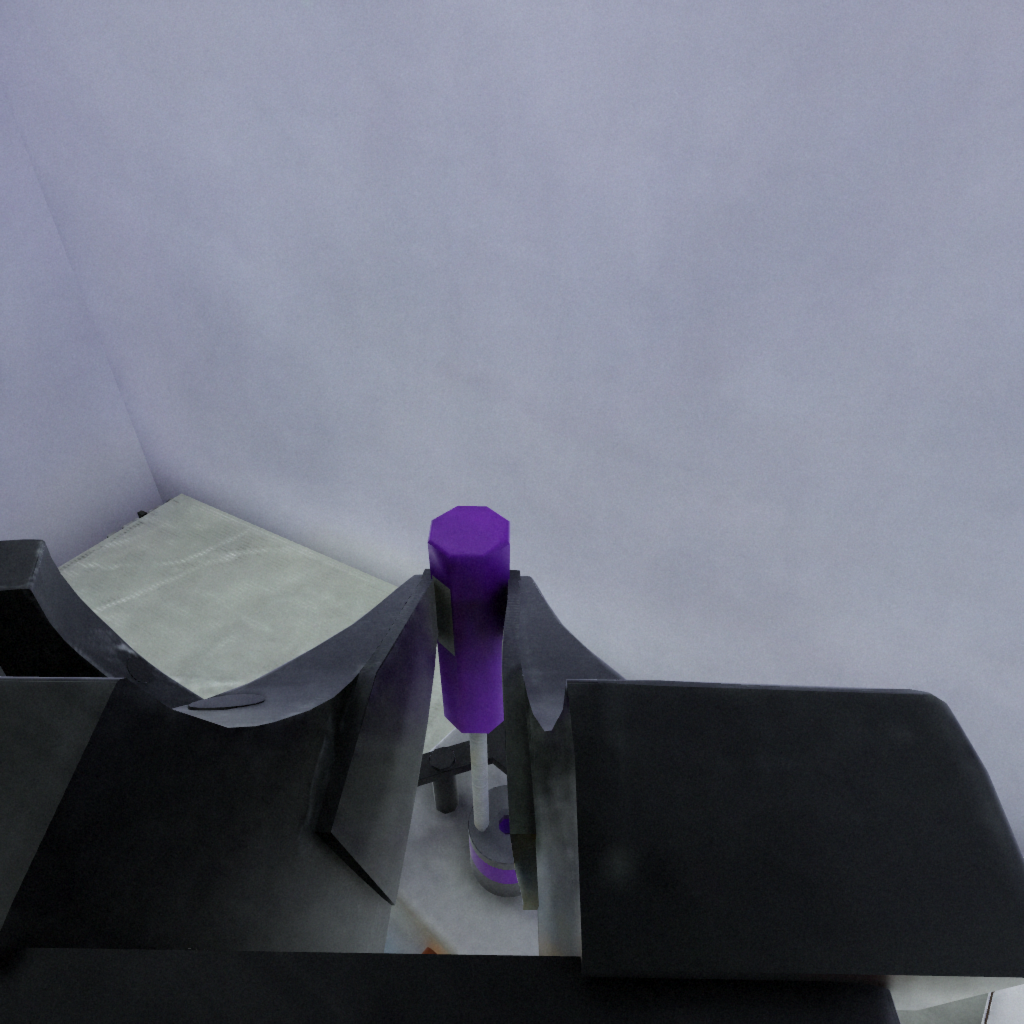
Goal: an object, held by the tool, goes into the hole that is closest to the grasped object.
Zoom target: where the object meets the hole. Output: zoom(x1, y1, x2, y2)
zoom(430, 750, 560, 880)
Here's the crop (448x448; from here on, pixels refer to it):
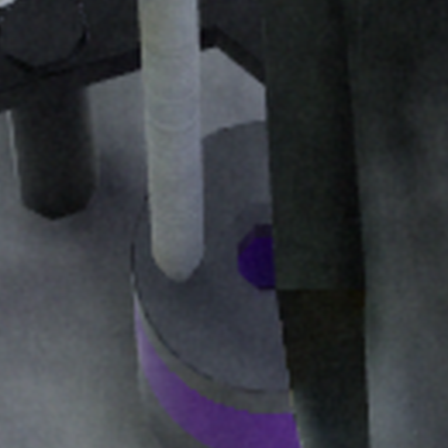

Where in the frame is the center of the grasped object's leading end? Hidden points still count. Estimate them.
[179, 268]

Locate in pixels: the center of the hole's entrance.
[271, 249]

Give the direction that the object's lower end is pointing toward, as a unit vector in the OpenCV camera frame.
[-0.01, 0.78, 0.63]

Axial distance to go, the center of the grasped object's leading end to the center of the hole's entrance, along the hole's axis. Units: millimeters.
0.9 mm

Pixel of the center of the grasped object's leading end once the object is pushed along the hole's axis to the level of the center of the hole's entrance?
[179, 273]

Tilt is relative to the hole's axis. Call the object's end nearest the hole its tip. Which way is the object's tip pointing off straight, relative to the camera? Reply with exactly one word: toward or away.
away

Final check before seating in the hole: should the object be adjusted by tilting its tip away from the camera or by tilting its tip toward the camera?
It should be adjusted by tilting its tip 3° toward the camera.

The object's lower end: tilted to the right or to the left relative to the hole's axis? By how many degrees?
0°

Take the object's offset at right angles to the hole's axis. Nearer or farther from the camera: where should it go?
farther

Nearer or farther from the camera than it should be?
nearer
